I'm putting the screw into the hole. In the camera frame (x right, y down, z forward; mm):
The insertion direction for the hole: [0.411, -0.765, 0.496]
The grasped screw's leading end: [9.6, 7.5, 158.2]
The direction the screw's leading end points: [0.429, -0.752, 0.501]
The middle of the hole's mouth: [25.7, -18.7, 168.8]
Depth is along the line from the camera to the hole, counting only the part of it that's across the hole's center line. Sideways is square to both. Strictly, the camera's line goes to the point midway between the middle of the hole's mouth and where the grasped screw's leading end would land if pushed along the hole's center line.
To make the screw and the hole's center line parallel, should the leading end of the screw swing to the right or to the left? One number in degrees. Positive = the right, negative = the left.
-1.2

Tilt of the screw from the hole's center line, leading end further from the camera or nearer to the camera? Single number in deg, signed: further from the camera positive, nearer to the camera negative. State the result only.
+0.5

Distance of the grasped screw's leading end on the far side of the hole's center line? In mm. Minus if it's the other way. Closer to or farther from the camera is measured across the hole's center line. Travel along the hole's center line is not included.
+5.8

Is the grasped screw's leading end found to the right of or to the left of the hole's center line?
left
